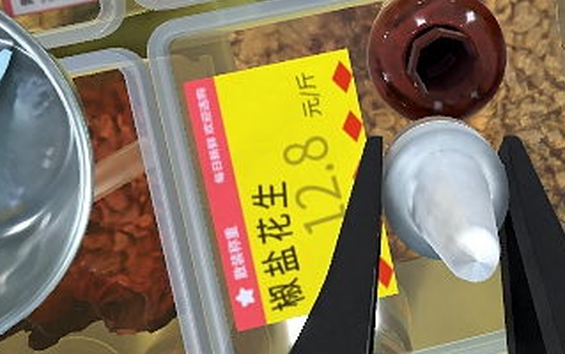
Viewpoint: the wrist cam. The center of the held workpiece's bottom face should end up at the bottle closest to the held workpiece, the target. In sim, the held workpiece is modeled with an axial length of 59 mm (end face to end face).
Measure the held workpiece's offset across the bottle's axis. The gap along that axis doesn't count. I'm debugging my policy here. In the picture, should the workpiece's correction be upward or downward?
Upward

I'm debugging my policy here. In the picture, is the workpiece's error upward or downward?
Downward

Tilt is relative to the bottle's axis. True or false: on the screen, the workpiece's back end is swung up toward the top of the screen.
True

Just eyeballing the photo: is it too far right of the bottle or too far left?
It's too far left.

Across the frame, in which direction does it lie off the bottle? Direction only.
left

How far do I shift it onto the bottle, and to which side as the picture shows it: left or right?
5.8 mm to the right
